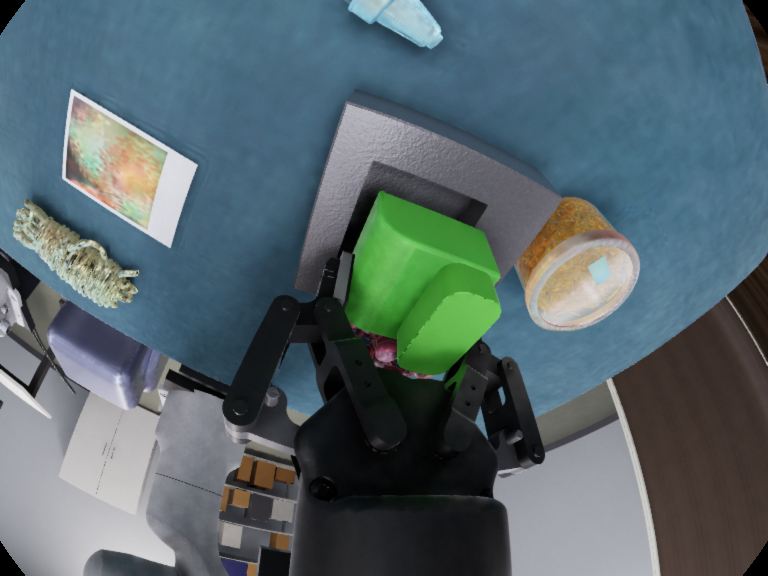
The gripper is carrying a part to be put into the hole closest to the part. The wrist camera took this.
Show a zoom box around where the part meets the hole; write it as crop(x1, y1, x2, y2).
crop(260, 100, 570, 410)
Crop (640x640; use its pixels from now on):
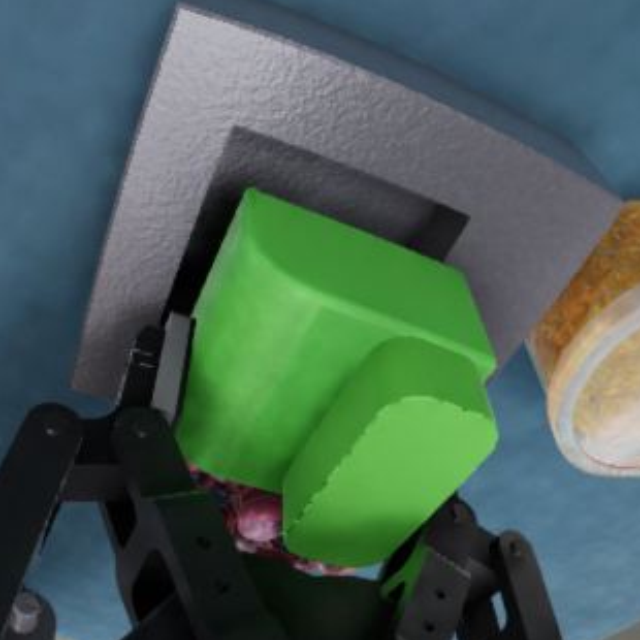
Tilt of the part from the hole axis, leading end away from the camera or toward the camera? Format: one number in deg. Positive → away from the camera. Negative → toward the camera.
1
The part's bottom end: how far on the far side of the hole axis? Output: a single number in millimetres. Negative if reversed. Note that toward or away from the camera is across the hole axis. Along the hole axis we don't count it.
15.2
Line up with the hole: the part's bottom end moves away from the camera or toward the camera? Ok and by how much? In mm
Toward, 15.2 mm
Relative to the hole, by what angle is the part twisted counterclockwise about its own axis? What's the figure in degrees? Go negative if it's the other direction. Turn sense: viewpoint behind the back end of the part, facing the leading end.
-1
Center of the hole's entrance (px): (307, 271)
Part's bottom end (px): (311, 320)
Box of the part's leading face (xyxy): [170, 184, 465, 423]
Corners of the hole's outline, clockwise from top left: (233, 123), (471, 216), (361, 385), (157, 325)
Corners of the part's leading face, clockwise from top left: (248, 184), (465, 273), (358, 423), (170, 364)
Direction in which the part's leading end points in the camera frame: [0.03, -0.68, 0.73]
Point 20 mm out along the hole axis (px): (310, 318)
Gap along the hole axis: 1.5 mm
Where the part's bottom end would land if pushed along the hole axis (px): (311, 316)
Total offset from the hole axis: 15.2 mm
